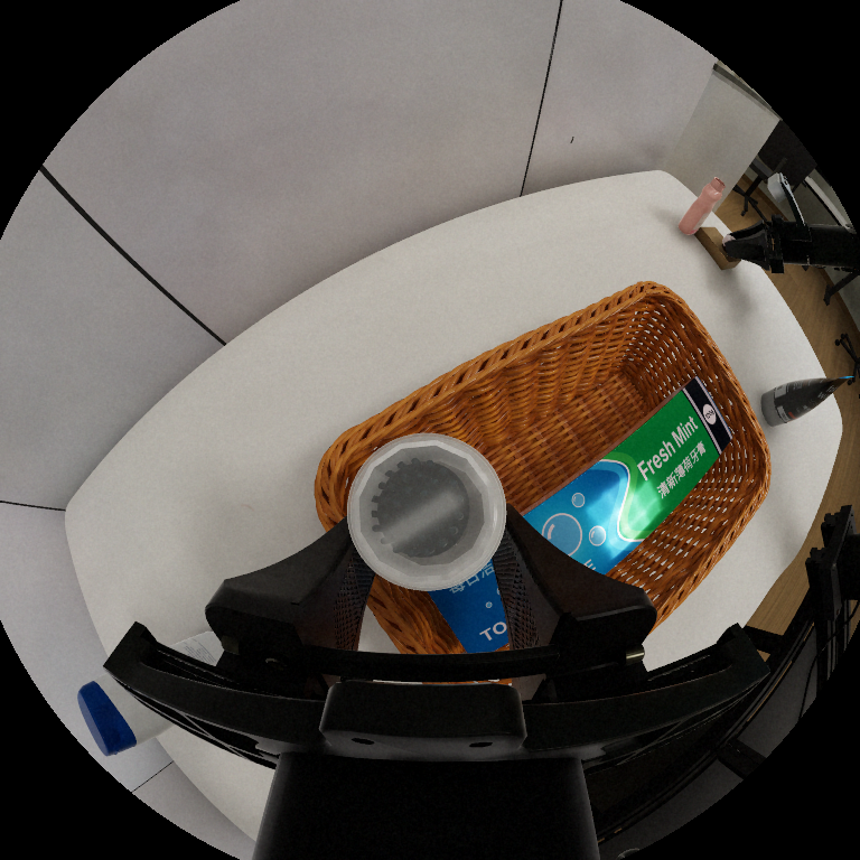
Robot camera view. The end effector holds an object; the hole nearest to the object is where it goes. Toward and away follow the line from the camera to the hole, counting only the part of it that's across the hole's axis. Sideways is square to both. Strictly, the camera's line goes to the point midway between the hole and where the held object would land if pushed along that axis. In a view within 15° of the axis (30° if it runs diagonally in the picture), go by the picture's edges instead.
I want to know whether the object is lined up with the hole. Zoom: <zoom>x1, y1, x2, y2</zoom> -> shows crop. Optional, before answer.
<zoom>650, 180, 770, 300</zoom>
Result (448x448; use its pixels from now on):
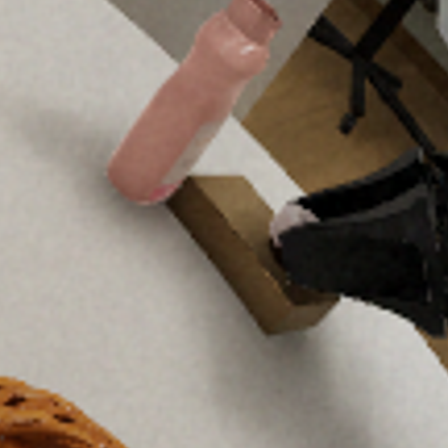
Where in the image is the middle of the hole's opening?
(290, 263)
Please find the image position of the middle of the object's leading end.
(290, 247)
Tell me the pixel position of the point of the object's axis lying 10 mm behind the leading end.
(303, 232)
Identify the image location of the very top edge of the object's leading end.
(268, 224)
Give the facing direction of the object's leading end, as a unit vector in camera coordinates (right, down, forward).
[0.04, 0.24, 0.97]
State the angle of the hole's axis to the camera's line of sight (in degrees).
67 deg
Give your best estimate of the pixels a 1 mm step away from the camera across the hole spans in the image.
0.8
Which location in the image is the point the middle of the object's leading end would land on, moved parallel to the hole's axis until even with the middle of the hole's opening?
(278, 261)
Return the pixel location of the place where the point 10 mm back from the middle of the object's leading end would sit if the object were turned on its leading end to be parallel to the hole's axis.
(303, 232)
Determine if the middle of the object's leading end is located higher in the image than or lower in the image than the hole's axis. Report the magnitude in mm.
higher, 4.5 mm
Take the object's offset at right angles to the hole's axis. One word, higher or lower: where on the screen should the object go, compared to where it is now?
lower
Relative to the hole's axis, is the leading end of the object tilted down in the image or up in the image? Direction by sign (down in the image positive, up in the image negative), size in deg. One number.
1
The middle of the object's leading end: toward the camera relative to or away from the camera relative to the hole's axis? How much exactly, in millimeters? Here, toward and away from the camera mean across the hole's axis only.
Can't tell exactly from this view: somewhere between 25.0 mm toward and 3.0 mm toward. A closer look or another angle would help.
